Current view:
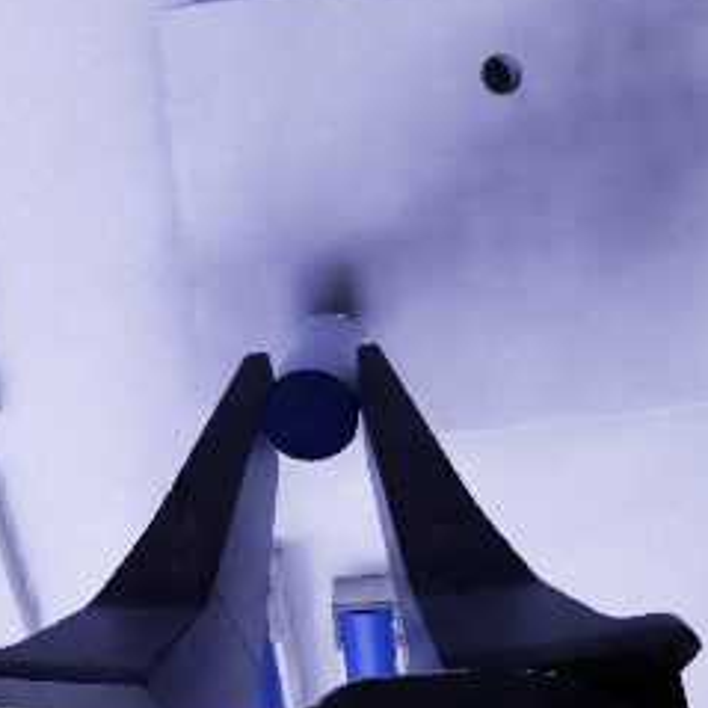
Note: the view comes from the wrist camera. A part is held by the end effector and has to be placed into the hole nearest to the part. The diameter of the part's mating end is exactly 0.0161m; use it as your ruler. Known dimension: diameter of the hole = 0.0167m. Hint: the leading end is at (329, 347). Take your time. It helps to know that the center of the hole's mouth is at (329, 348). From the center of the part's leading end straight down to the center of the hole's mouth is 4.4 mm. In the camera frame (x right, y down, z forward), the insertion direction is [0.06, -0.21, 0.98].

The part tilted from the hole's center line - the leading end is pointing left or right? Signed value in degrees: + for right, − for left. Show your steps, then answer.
Leading end at (329, 347)
30 mm back along its center line: (319, 384)
If it were straight, that would be at (322, 397)
The difference has a component of 4.7 px left
At about 5.35 px/mm, that's 4.7 / 5.35 = 0.9 mm
Its tail end leans asin(0.9 / 30) = 2° that way, so its leading end points right
Answer: 2
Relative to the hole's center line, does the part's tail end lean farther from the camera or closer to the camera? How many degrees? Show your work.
If it were straight, the part would be seen about 18° from end-on
It's seen about 14° from end-on
Its tail end leans 18 - 14 = 4° closer to the camera, so its leading end points farther from the camera
Answer: 4° closer
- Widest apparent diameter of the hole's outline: 73 px
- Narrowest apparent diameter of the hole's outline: 68 px
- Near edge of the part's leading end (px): (334, 313)
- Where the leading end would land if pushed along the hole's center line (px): (330, 341)
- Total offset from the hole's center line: 1.5 mm
